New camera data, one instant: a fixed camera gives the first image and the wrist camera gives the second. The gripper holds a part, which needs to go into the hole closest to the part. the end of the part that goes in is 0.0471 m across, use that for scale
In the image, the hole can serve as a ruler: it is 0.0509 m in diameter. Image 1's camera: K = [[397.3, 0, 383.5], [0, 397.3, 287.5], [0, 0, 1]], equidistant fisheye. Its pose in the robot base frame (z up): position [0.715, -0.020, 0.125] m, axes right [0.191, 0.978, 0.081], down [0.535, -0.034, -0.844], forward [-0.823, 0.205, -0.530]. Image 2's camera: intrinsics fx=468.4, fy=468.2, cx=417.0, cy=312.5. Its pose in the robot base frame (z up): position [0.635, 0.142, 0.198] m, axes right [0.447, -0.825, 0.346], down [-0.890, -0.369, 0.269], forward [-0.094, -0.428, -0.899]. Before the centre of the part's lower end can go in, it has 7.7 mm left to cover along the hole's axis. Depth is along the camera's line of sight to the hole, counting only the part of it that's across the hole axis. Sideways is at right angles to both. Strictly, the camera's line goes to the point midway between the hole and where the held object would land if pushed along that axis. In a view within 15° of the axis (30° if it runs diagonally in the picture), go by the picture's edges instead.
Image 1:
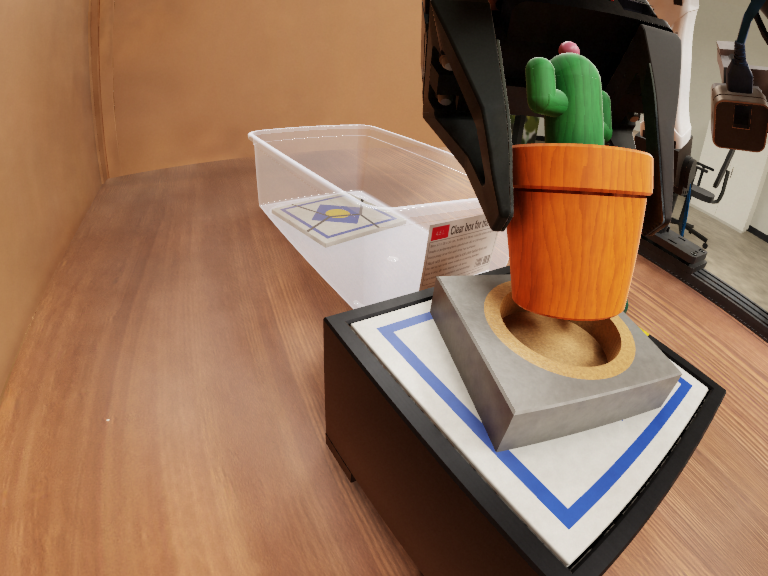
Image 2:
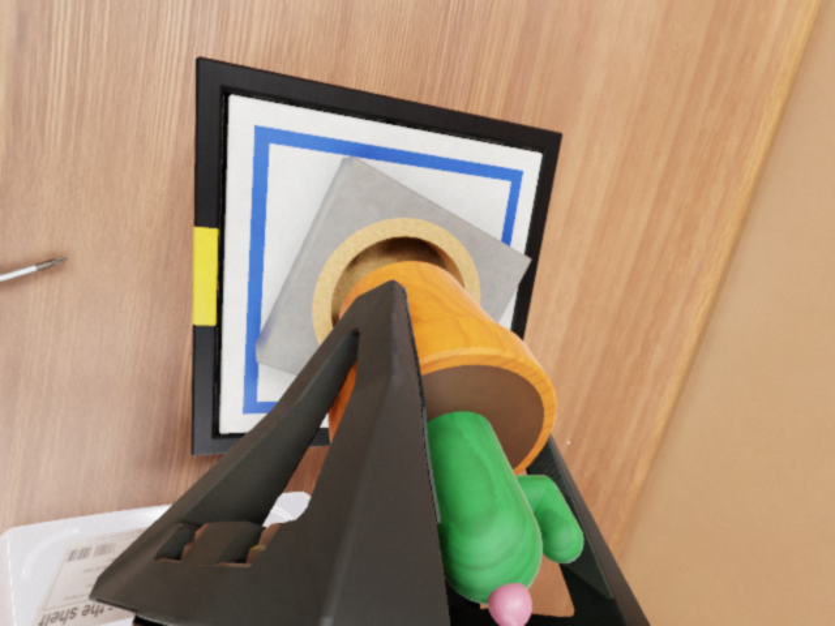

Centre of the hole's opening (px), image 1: (562, 321)
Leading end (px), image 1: (568, 302)
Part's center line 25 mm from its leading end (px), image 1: (573, 236)
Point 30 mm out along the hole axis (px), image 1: (587, 252)
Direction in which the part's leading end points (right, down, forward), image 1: [0.03, 0.97, 0.26]
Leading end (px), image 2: (403, 317)
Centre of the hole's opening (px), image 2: (401, 307)
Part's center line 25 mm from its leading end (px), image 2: (420, 363)
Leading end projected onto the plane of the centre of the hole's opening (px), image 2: (396, 311)
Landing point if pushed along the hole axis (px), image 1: (562, 318)
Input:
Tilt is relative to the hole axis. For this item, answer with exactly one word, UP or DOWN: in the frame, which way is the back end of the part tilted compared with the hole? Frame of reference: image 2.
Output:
DOWN
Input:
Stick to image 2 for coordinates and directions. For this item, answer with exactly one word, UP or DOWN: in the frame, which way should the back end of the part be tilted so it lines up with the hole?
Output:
UP
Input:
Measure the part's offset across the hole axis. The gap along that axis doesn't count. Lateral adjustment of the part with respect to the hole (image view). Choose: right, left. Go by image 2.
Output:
Right
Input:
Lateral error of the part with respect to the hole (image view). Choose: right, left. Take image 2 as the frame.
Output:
Left
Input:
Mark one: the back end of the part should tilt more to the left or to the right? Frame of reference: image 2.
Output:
right
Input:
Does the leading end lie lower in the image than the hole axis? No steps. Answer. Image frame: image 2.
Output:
Yes
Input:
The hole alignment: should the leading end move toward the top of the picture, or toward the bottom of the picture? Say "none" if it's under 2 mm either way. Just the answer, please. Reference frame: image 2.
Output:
none
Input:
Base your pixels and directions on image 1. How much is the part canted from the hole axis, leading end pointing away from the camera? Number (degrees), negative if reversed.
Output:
-11
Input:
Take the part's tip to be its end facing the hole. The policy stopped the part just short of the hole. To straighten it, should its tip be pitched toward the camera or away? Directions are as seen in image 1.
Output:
Its tip should be pitched away from the camera.
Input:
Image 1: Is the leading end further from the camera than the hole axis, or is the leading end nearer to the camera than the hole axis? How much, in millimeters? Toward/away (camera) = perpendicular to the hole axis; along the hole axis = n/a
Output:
2.2 mm further
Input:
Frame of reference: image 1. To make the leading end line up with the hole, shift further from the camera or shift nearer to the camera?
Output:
Nearer
